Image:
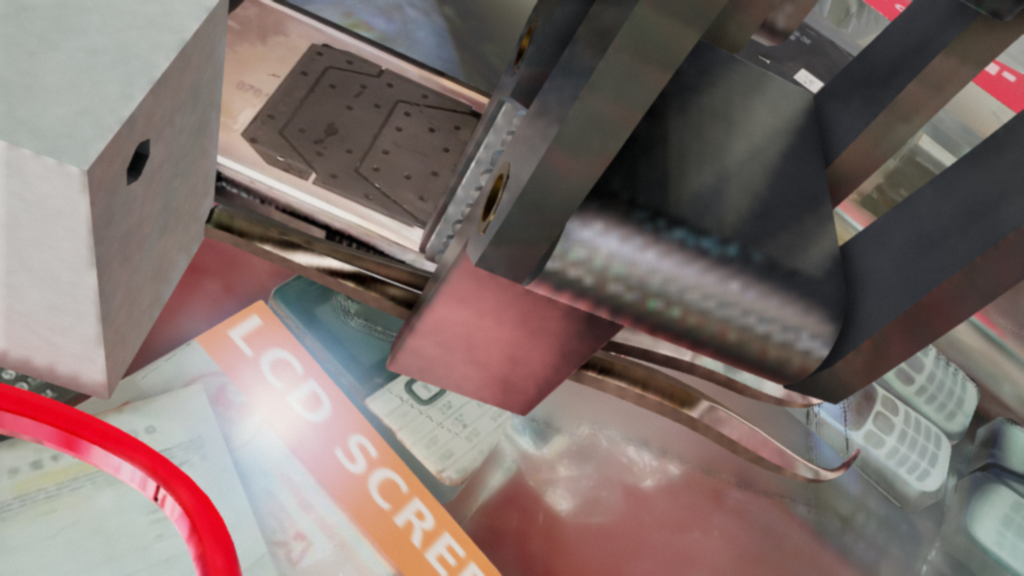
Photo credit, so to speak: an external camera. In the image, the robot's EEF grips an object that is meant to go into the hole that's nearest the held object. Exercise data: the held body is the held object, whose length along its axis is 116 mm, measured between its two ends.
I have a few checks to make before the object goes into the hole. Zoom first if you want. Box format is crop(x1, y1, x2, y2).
crop(0, 0, 450, 450)
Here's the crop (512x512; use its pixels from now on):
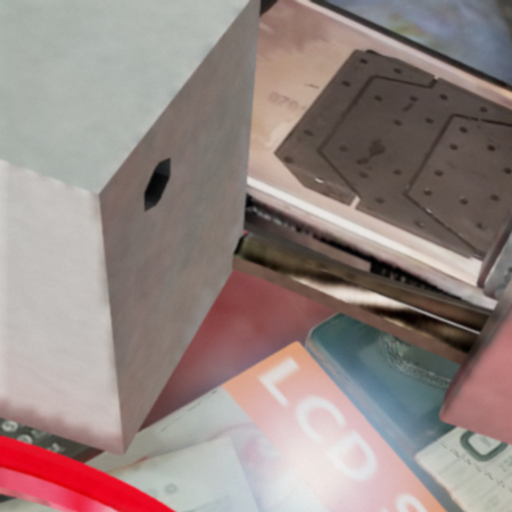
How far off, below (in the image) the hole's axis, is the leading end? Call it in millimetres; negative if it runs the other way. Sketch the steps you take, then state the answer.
Leading end at [238, 249], hole at [157, 184]
Gap along the axis ≈ 13.4 mm
Pushed straight in, it lands at [139, 214]
Its miss has a component of 34.6 px down in the image
Scale that way ≈ 7.43 px/mm
Offset = 34.6 / 7.43 = 4.7 mm
Answer: 4.7
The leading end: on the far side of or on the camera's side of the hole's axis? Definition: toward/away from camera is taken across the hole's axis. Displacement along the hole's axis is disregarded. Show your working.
Leading end at [238, 249], hole at [157, 184]
Gap along the axis ≈ 13.4 mm
Pushed straight in, it lands at [139, 214]
Its miss has a component of 6.2 px towards the camera
Scale that way ≈ 2.52 px/mm
Offset = 6.2 / 2.52 = 2.5 mm
Answer: Camera's side
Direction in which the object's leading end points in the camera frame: [-0.93, -0.33, -0.15]
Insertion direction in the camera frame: [-0.93, -0.34, -0.14]
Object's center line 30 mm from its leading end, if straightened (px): [449, 324]
